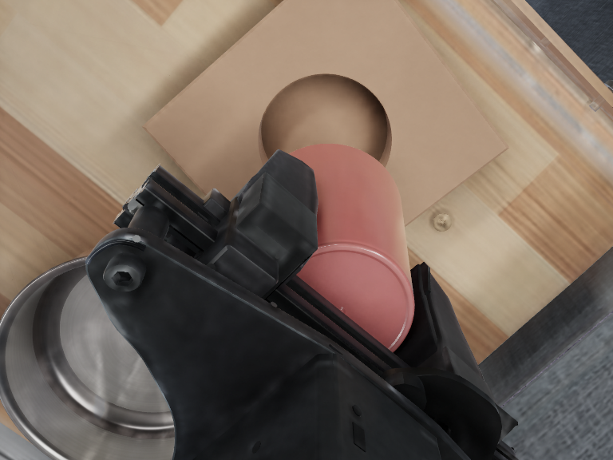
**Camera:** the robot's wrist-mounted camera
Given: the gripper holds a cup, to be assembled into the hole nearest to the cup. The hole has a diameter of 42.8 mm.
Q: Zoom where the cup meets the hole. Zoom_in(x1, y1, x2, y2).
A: zoom_in(110, 0, 470, 360)
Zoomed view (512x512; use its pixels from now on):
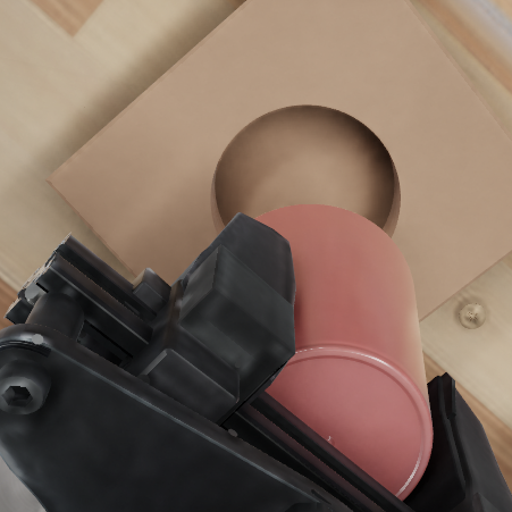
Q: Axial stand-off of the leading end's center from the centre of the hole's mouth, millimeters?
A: Unclear when looking along the axis: probably 15 to 39 mm. A side view would settle it.
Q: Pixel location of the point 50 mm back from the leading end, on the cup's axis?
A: (325, 434)
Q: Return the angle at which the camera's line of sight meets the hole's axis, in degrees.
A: 13 degrees
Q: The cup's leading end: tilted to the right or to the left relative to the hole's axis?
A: left
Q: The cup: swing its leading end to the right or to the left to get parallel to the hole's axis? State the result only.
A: right
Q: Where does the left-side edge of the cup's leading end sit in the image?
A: (201, 307)
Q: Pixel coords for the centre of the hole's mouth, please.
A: (305, 201)
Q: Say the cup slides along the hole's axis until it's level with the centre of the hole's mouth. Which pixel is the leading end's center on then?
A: (305, 257)
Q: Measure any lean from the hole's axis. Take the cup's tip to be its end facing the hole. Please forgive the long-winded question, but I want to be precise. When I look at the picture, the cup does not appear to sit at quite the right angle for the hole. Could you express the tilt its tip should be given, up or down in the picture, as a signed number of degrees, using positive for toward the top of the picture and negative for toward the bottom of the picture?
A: -4°
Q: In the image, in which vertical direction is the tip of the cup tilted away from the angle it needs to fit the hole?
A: Up
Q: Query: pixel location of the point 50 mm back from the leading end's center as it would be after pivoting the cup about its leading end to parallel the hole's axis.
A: (314, 411)
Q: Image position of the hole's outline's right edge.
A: (400, 201)
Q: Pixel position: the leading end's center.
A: (308, 305)
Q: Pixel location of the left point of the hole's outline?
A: (210, 201)
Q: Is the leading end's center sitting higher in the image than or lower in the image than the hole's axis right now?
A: lower
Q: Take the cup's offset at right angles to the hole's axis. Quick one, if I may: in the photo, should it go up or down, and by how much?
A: Up, 13.1 mm
